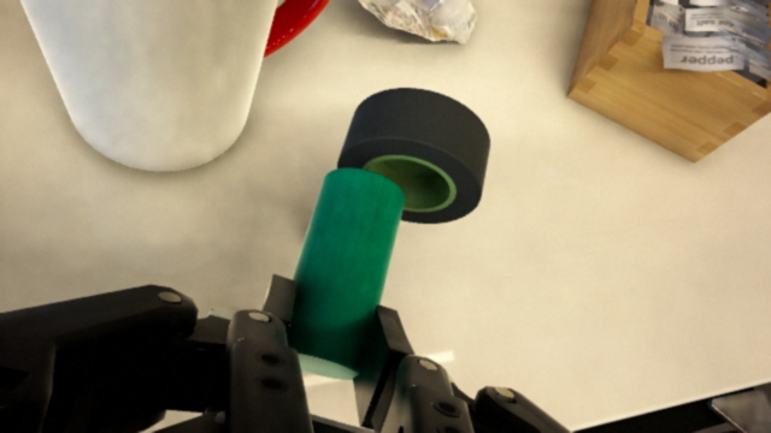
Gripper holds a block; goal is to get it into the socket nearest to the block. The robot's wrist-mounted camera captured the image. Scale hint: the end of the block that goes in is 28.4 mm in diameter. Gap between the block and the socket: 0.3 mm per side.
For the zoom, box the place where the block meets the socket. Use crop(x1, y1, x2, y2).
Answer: crop(180, 50, 550, 420)
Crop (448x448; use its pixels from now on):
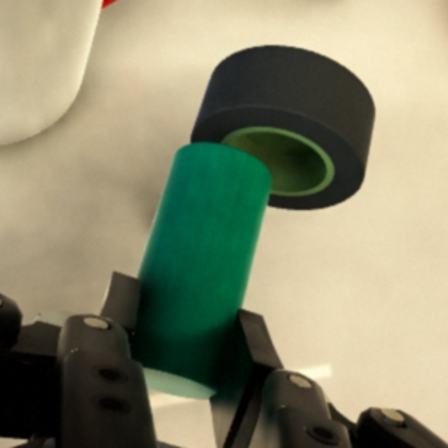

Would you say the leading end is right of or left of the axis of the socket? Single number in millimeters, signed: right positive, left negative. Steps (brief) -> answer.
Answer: Leading end at [223, 168], socket at [275, 163]
Gap along the axis ≈ 5.2 mm
Pushed straight in, it lands at [228, 153]
Its miss has a component of 48.6 px left
Scale that way ≈ 3.55 px/mm
Offset = 48.6 / 3.55 = 13.7 mm
Final answer: -13.7

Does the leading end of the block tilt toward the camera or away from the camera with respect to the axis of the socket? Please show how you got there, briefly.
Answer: Leading end at [223, 168]
50 mm back along its center line: [175, 340]
If it were straight, that would be at [173, 336]
The difference has a component of 3.9 px away from the camera
At about 1.26 px/mm, that's 3.9 / 1.26 = 3.1 mm
Its rear end leans asin(3.1 / 50) = 4° that way, so its leading end points toward the camera
Final answer: toward
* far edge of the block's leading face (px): [218, 190]
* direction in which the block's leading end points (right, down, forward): [0.22, -0.87, 0.44]
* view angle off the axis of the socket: 57 degrees
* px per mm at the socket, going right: 3.6
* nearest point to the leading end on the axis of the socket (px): [271, 179]
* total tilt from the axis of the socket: 4 degrees
